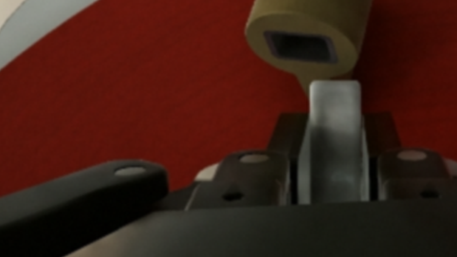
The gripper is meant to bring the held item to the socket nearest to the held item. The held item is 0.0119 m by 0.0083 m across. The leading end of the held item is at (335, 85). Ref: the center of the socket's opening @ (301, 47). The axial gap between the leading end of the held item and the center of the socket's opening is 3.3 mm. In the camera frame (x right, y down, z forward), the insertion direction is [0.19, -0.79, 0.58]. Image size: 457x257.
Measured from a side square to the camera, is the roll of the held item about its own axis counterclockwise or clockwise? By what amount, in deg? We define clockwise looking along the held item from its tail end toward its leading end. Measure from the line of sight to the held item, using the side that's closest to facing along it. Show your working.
Across its leading end, its midline runs from (310, 85) to (359, 85)
Square to the camera, that would run from (310, 85) to (359, 85)
So it's rolled about 0°
=> 0 deg
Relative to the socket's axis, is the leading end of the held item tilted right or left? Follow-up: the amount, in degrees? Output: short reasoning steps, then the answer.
Leading end at (335, 85)
20 mm back along its center line: (335, 166)
If it were straight, that would be at (315, 161)
The difference has a component of 20.5 px right
At about 4.39 px/mm, that's 20.5 / 4.39 = 4.7 mm
Its tail end leans asin(4.7 / 20) = 14° that way, so its leading end points left
=> Left, 14 deg
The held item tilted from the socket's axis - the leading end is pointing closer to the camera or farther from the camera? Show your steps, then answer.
If it were straight, the held item would be seen about 62° from end-on
It's seen about 67° from end-on
Its tail end leans 67 - 62 = 5° farther from the camera, so its leading end points closer to the camera
=> Closer
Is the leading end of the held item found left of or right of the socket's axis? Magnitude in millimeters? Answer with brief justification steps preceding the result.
Leading end at (335, 85), socket at (301, 47)
Gap along the axis ≈ 3.3 mm
Pushed straight in, it lands at (338, 73)
Its miss has a component of 42.3 px right
Scale that way ≈ 4.18 px/mm
Offset = 42.3 / 4.18 = 10.1 mm
=> Right, 10.1 mm
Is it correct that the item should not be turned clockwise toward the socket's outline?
Yes
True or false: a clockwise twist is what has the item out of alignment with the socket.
True
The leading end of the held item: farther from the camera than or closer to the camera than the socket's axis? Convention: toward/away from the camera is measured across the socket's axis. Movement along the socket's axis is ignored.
Farther
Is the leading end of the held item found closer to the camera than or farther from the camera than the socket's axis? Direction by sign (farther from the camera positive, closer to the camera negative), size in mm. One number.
7.5
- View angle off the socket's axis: 60 deg
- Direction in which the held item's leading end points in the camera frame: [-0.03, -0.87, 0.49]
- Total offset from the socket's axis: 12.6 mm
